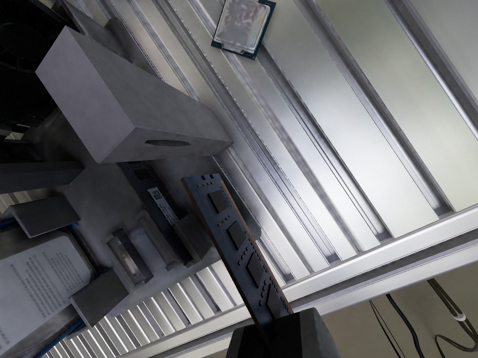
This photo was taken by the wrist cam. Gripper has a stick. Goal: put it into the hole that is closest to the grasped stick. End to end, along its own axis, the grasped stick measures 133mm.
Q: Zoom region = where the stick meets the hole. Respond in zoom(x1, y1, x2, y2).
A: zoom(80, 70, 360, 350)
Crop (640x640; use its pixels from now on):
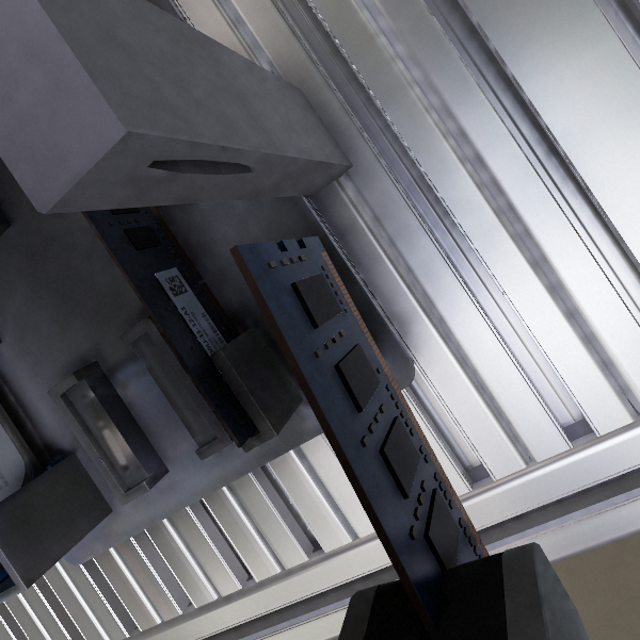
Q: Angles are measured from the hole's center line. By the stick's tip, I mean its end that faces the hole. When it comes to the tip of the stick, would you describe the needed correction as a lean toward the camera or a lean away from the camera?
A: Toward
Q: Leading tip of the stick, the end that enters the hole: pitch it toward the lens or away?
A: Toward the lens
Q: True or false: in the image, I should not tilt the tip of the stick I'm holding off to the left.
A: False
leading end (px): (282, 241)
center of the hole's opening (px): (213, 167)
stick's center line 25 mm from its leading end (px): (348, 366)
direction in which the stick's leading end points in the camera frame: [-0.48, -0.88, 0.07]
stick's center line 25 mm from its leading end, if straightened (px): (360, 356)
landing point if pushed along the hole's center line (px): (226, 160)
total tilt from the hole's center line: 7°
